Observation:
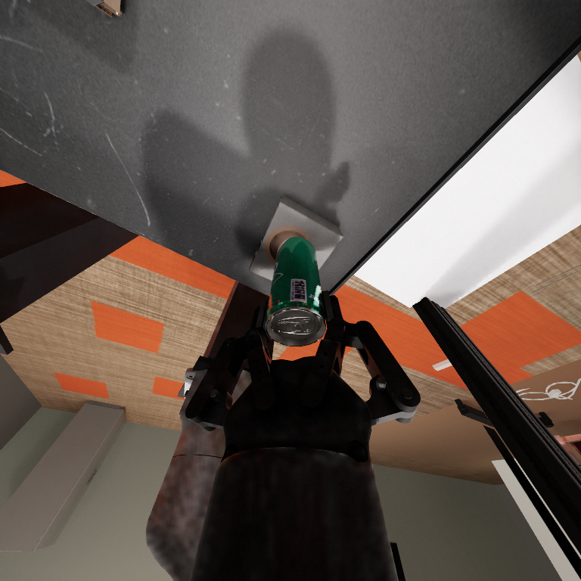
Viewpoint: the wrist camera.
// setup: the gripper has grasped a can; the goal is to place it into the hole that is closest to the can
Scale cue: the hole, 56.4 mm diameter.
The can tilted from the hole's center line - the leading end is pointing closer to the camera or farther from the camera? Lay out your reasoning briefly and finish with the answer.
If it were straight, the can would be seen about 28° from end-on
It's seen about 29° from end-on
Its back end leans 29 - 28 = 1° farther from the camera, so its leading end points closer to the camera
Answer: Closer

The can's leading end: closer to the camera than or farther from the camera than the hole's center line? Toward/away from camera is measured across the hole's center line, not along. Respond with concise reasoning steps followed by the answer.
Leading end at (296, 252), hole at (288, 249)
Gap along the axis ≈ 14.8 mm
Pushed straight in, it lands at (296, 247)
Its miss has a component of 2.4 px closer to the camera
Scale that way ≈ 0.64 px/mm
Offset = 2.4 / 0.64 = 3.8 mm
Answer: Closer

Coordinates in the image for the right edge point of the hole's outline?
(308, 250)

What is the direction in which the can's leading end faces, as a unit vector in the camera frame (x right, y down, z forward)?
[0.03, -0.65, 0.76]

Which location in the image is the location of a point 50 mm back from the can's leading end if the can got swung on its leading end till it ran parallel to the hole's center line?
(295, 272)
